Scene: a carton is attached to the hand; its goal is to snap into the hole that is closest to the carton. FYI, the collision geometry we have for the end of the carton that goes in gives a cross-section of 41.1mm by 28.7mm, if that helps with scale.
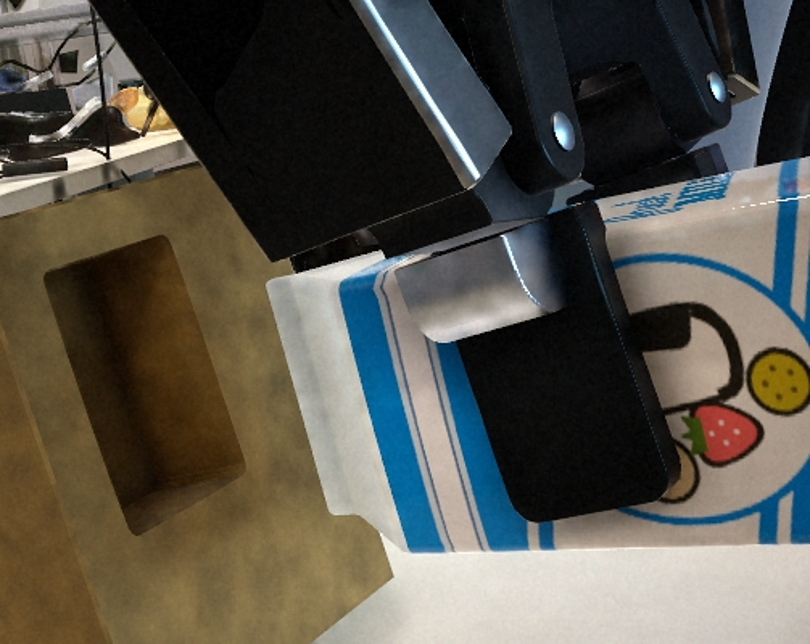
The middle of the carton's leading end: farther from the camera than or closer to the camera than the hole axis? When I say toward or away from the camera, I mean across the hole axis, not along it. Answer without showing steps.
Farther
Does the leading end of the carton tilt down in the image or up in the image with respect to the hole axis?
Up
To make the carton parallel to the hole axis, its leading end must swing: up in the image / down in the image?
Down
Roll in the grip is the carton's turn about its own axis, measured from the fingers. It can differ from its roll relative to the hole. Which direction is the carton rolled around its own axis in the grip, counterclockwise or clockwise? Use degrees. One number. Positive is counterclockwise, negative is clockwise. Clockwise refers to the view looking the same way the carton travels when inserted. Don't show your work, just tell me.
1.5
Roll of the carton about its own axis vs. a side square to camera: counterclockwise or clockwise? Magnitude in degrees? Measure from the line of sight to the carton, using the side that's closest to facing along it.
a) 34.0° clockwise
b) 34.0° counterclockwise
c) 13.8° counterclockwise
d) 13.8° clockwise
c
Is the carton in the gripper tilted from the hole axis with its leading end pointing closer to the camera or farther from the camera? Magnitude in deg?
Farther, 1.4°
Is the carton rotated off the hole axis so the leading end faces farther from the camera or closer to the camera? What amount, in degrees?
Farther, 1.4°
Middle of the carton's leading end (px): (297, 398)
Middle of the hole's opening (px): (150, 378)
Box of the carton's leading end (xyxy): [264, 280, 331, 514]
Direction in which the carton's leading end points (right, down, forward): [-0.77, 0.13, 0.63]
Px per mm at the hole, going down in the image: 6.2
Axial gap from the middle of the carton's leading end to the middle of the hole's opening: 13.6 mm
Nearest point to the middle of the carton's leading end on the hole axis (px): (212, 363)
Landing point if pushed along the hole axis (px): (236, 412)
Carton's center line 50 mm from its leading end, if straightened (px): (566, 340)
